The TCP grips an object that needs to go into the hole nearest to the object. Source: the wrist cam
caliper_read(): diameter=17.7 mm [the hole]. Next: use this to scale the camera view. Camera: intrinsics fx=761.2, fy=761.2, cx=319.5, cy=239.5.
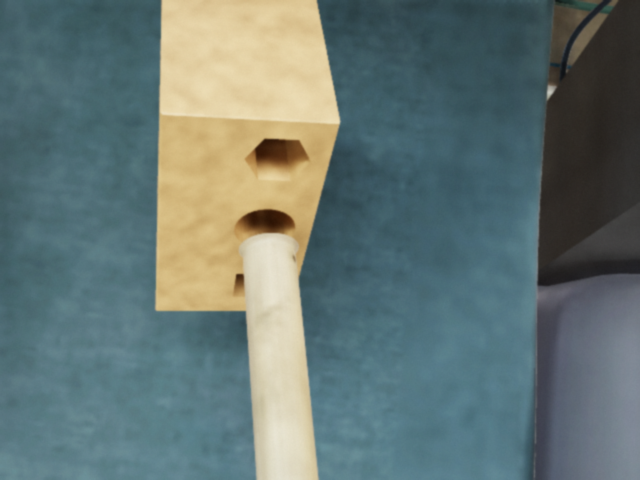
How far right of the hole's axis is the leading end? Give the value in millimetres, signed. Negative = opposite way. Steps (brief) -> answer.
Leading end at (268, 248), hole at (264, 229)
Gap along the axis ≈ 7.1 mm
Pushed straight in, it lands at (266, 229)
Its miss has a component of 2.0 px right
Scale that way ≈ 3.45 px/mm
Offset = 2.0 / 3.45 = 0.6 mm
So: 0.6
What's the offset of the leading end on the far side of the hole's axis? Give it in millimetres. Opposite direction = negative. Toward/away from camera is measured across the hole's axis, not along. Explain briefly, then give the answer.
Leading end at (268, 248), hole at (264, 229)
Gap along the axis ≈ 7.1 mm
Pushed straight in, it lands at (266, 229)
Its miss has a component of 0.5 px away from the camera
Scale that way ≈ 2.17 px/mm
Offset = 0.5 / 2.17 = 0.2 mm
So: 0.2
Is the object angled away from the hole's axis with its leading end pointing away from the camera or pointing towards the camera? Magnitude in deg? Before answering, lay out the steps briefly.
If it were straight, the object would be seen about 52° from end-on
It's seen about 59° from end-on
Its back end leans 59 - 52 = 7° away from the camera, so its leading end points towards the camera
So: 7° towards
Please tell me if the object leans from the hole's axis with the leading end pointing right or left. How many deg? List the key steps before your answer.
Leading end at (268, 248)
50 mm back along its center line: (282, 419)
If it were straight, that would be at (284, 409)
The difference has a component of 3.3 px left
At about 4.04 px/mm, that's 3.3 / 4.04 = 0.8 mm
Its back end leans asin(0.8 / 50) = 1° that way, so its leading end points right
So: 1° right
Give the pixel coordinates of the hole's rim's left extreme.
(234, 232)
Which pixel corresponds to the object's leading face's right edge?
(298, 246)
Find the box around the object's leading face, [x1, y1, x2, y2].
[238, 232, 298, 263]
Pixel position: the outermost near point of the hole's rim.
(262, 209)
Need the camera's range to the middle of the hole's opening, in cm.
22.2 cm
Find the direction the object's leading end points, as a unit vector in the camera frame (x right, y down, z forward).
[-0.10, -0.85, 0.52]
